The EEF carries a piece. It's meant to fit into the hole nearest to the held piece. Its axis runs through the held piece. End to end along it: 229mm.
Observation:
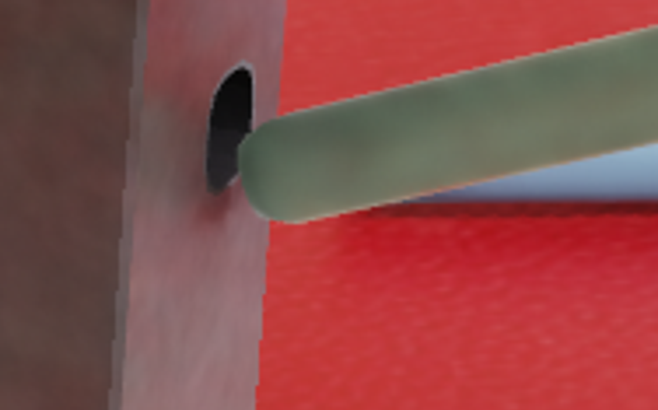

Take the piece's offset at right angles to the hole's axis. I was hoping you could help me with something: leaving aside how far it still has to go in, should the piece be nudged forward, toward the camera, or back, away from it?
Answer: back
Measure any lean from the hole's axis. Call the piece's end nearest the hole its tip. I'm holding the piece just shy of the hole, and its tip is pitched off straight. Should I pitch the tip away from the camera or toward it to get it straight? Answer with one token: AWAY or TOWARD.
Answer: TOWARD
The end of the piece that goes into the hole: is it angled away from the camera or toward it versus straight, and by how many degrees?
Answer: Away from the camera, 25°
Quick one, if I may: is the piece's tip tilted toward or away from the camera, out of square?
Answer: Away
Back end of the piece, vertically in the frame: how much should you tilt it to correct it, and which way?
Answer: 17°, down
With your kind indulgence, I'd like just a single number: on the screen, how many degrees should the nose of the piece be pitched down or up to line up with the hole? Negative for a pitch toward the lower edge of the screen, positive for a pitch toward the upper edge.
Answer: +17°
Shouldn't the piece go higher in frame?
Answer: Yes
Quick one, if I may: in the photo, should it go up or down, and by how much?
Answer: Up, 2.3 mm
